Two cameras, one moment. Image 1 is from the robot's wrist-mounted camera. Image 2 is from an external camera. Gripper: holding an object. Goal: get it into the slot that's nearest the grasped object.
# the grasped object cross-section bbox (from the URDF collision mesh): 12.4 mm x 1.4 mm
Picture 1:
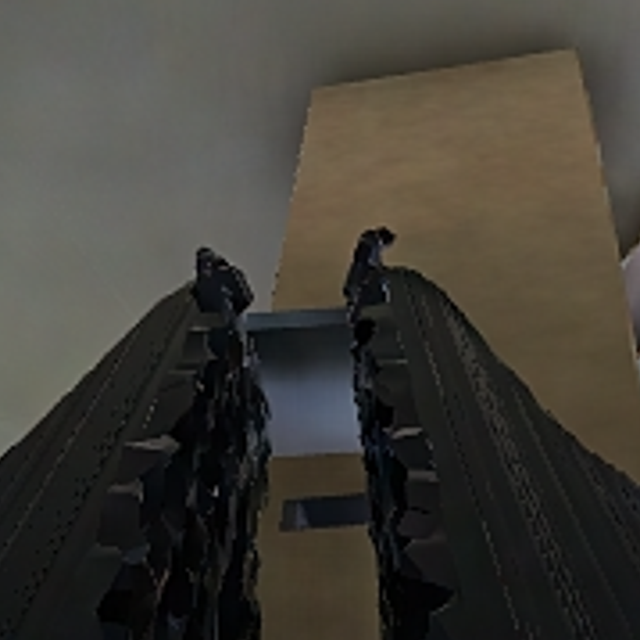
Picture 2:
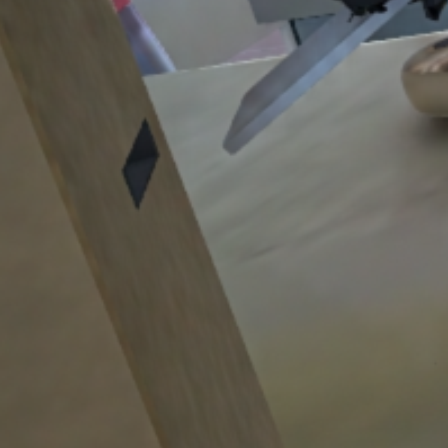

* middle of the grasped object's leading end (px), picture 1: (329, 447)
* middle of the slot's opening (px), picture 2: (141, 162)
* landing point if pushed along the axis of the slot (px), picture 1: (351, 511)
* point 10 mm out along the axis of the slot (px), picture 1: (344, 444)
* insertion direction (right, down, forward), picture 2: [-0.95, 0.31, 0.04]
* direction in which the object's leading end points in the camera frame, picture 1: [0.03, 0.62, 0.79]
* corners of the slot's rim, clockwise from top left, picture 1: (298, 501), (437, 489), (437, 515), (294, 527)

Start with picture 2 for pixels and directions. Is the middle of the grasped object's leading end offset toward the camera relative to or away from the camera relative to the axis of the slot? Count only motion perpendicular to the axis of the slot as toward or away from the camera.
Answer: away

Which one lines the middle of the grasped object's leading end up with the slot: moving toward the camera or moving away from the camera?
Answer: toward

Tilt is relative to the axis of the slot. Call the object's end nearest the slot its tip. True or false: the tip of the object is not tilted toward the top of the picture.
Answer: True

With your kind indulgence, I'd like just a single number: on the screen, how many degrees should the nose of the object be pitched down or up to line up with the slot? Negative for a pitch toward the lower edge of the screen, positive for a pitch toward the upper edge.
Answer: +20.8°

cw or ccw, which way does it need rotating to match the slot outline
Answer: cw
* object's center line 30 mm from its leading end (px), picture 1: (305, 323)

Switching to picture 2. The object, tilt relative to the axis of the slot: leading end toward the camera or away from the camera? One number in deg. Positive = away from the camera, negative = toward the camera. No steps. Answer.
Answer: 17.8
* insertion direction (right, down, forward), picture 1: [0.21, 0.87, 0.44]
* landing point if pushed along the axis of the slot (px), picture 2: (143, 156)
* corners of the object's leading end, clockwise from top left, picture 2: (242, 94), (253, 104), (229, 159), (219, 149)
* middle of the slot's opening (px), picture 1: (366, 509)
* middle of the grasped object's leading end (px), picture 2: (236, 125)
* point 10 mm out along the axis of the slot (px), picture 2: (236, 131)
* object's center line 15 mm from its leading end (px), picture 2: (341, 34)
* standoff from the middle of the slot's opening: 9.9 mm
